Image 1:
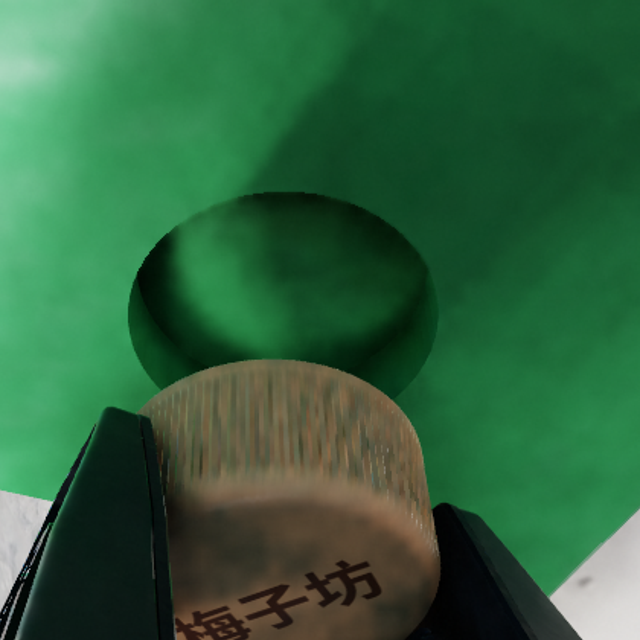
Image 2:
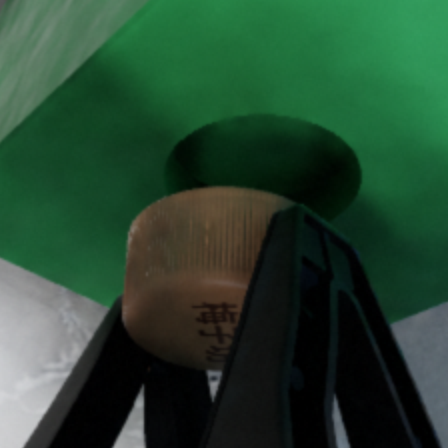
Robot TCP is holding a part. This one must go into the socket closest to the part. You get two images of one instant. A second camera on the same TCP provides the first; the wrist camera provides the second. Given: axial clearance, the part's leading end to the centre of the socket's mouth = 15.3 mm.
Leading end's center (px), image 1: [269, 476]
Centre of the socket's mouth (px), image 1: [284, 328]
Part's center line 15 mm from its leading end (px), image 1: [273, 601]
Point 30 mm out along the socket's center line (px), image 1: [289, 559]
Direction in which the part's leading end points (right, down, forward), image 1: [-0.05, -0.71, 0.70]
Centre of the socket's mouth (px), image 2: [260, 181]
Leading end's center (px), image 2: [226, 244]
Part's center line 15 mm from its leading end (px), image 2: [223, 332]
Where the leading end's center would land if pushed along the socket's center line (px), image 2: [230, 166]
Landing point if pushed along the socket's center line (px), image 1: [268, 372]
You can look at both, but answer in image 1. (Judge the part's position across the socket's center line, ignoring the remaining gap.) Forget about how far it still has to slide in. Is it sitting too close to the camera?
No
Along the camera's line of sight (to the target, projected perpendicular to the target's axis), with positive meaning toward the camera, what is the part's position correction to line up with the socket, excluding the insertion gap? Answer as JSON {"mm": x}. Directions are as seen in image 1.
{"mm": 6.1}
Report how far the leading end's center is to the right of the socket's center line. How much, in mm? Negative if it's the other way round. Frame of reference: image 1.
-1.7
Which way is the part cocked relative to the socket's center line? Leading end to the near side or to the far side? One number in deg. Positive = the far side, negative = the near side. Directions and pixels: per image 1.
1.6
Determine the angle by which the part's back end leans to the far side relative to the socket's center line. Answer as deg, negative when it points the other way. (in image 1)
-1.6
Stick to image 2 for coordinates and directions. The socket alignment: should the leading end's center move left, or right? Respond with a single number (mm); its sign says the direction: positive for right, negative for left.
5.0
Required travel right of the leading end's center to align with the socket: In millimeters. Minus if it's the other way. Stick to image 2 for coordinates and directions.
5.0
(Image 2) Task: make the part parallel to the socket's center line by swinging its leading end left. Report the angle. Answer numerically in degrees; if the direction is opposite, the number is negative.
-1.1
